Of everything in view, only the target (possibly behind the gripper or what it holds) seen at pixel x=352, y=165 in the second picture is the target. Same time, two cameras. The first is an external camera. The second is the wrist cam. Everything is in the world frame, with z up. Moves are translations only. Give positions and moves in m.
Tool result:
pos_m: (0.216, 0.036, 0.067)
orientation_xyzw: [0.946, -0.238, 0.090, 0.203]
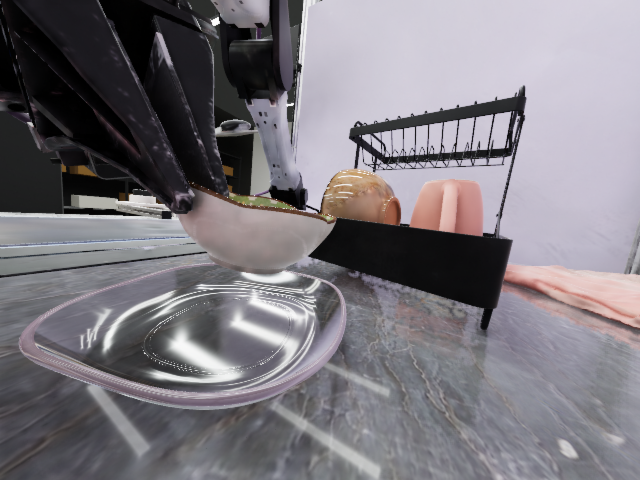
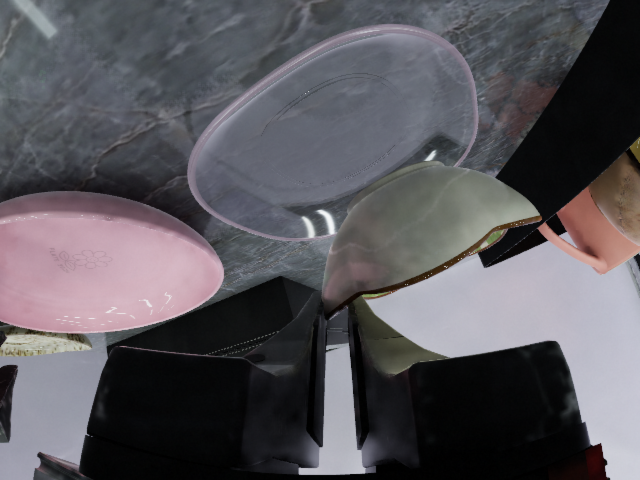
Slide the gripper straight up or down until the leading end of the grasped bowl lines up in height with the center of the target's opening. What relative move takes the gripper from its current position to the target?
(0.000, 0.000, -0.021)

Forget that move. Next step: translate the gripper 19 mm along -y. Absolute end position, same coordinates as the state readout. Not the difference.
(0.216, 0.017, 0.067)
